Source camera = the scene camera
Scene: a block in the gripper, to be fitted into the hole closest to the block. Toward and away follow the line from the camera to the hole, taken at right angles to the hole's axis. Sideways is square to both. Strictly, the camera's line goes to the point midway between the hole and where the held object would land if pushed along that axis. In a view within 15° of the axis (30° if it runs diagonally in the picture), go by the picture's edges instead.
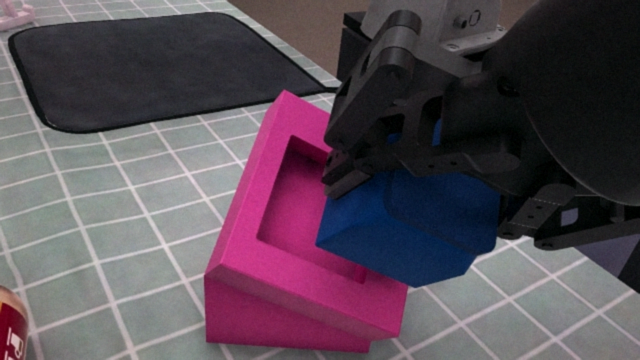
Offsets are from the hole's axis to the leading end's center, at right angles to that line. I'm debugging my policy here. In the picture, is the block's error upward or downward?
Downward
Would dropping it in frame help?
No
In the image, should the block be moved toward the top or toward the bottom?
Top
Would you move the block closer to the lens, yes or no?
Yes
